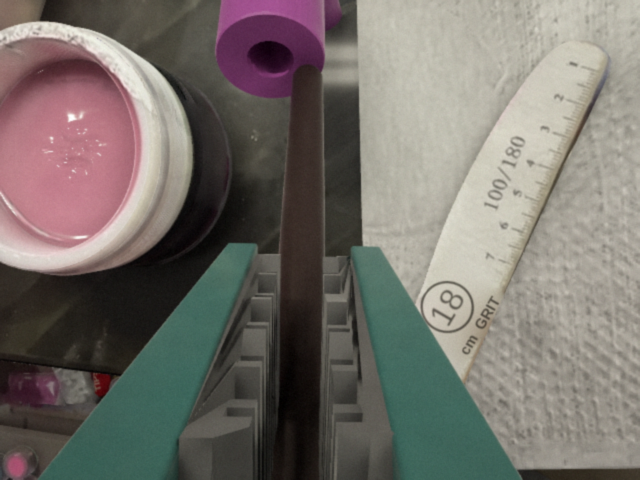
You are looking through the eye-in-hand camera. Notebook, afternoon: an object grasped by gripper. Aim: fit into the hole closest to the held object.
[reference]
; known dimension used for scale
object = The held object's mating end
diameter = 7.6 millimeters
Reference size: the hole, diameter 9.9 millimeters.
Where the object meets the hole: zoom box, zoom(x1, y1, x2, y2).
zoom(230, 0, 410, 180)
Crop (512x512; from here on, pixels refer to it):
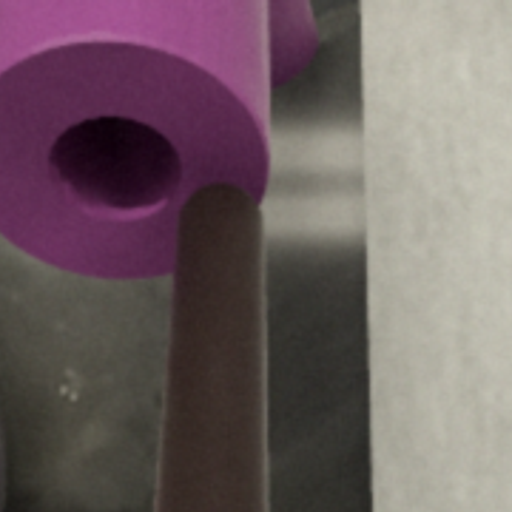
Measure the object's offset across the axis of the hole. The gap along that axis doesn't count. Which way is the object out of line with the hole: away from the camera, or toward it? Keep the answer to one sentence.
It is out of line away from the camera.
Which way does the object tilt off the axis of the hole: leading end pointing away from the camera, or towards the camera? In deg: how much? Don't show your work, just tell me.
0°
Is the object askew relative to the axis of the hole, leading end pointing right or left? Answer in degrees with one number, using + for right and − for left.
1
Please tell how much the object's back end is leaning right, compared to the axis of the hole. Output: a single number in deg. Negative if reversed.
-1
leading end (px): (221, 204)
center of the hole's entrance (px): (114, 170)
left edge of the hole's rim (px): (47, 167)
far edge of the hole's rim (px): (115, 220)
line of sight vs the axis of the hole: 43°
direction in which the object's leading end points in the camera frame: [0.01, -0.87, 0.49]
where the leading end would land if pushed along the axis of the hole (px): (221, 196)
